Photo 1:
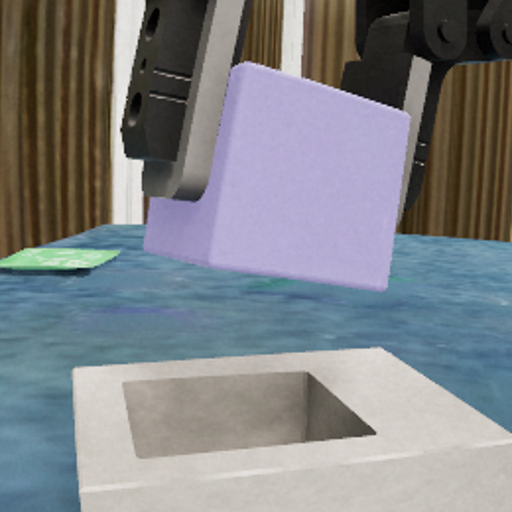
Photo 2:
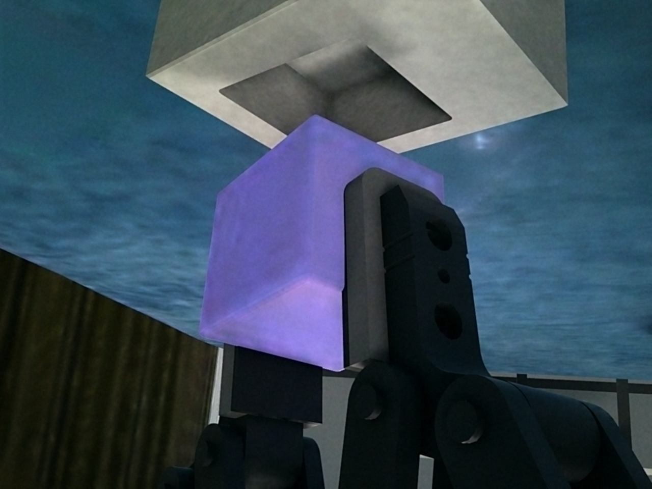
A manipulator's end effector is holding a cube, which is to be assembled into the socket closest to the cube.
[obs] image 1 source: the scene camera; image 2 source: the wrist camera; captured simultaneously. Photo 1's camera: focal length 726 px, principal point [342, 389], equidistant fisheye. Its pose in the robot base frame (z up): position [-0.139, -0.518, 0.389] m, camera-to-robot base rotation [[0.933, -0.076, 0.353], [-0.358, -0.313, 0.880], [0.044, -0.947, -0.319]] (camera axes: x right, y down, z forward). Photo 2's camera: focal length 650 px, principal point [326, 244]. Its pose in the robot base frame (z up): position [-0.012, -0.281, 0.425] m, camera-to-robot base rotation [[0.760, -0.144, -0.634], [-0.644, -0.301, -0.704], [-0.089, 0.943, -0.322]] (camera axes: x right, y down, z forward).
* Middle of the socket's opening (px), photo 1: [235, 406]
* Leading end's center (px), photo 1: [257, 270]
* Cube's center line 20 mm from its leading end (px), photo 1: [274, 171]
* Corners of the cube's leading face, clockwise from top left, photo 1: [138, 251], [291, 271], [388, 293], [210, 268]
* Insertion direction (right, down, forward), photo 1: [-0.04, 0.95, 0.32]
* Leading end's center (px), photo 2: [326, 184]
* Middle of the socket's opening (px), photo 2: [335, 105]
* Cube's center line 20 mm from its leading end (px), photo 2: [325, 263]
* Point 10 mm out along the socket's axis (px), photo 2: [331, 141]
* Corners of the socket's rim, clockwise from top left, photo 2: [215, 92], [351, 30], [454, 119], [323, 158]
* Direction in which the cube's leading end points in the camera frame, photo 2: [0.01, -0.88, 0.48]
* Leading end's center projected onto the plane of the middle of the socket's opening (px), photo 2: [336, 85]
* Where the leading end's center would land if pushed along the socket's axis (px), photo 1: [256, 392]
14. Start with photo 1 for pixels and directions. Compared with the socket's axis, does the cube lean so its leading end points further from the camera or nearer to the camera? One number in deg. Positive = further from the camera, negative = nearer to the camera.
-7
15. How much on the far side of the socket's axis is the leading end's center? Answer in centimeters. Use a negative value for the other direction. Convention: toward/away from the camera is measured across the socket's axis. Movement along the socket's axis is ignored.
0.8
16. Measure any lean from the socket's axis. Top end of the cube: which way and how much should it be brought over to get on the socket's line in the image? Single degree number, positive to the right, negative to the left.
-8°
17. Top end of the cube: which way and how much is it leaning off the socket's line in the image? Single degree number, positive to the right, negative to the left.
8°
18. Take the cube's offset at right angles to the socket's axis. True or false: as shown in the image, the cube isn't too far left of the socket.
True
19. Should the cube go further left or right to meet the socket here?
left
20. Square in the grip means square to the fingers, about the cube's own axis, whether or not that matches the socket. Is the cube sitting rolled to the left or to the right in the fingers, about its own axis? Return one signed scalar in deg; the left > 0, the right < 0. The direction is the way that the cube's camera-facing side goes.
-1
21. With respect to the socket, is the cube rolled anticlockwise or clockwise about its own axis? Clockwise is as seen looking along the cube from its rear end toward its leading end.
Anticlockwise
